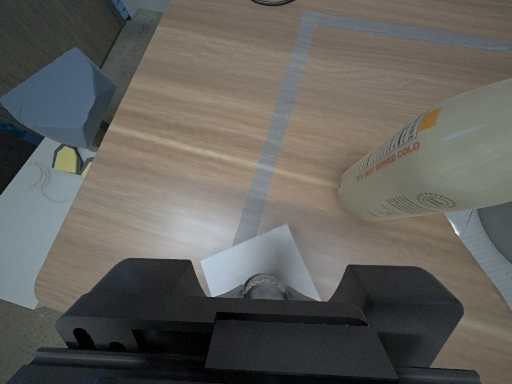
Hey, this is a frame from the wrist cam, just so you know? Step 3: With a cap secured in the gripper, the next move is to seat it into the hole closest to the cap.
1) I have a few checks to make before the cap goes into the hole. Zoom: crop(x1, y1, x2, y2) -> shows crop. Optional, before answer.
crop(200, 230, 320, 350)
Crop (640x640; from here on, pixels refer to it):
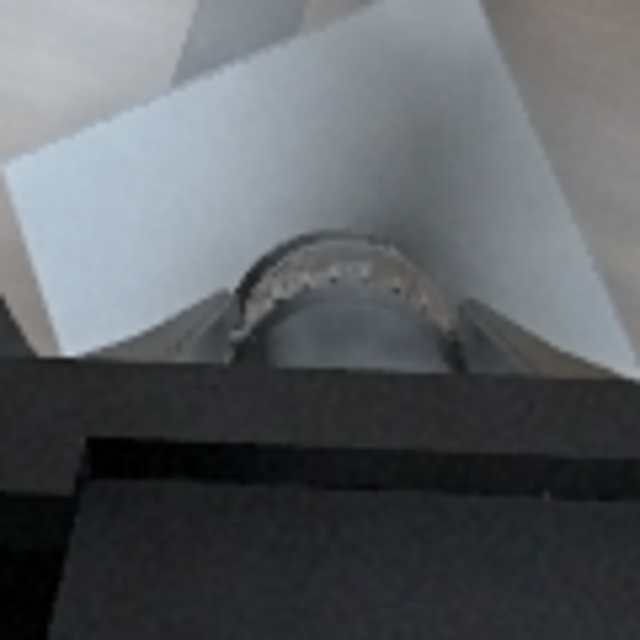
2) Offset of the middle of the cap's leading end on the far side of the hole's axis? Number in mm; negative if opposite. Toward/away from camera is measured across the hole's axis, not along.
-3.8
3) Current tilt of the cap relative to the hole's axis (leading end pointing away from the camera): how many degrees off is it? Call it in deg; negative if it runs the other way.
1
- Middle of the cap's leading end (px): (346, 357)
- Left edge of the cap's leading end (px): (235, 352)
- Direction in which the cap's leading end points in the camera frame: [0.04, 0.24, 0.97]
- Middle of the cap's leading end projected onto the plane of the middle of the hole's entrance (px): (346, 329)
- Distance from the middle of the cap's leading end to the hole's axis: 4.2 mm
